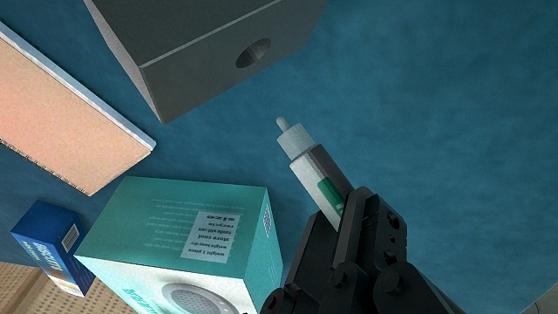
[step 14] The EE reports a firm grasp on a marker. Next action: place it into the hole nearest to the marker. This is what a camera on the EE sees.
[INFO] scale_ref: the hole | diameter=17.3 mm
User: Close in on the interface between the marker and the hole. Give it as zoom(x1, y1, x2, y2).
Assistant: zoom(200, 0, 430, 230)
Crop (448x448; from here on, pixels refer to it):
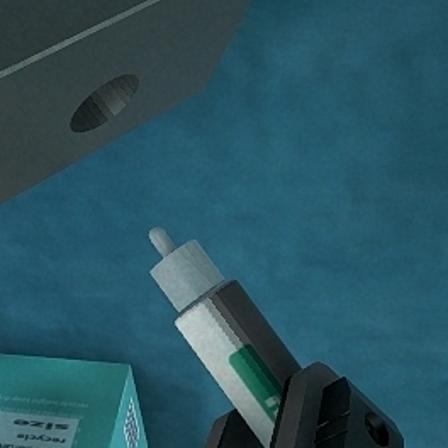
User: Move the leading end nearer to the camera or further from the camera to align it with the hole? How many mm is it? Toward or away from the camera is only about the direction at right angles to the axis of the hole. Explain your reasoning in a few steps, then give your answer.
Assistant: Leading end at (152, 228), hole at (104, 104)
Gap along the axis ≈ 25.2 mm
Pushed straight in, it lands at (85, 135)
Its miss has a component of 13.0 px further from the camera
Scale that way ≈ 1.73 px/mm
Offset = 13.0 / 1.73 = 7.5 mm
Answer: 7.5 mm nearer
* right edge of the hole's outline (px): (138, 78)
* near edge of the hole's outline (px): (95, 89)
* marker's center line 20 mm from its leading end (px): (207, 303)
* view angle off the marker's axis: 80°
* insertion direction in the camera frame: [-0.58, -0.81, 0.06]
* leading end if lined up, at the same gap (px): (176, 202)
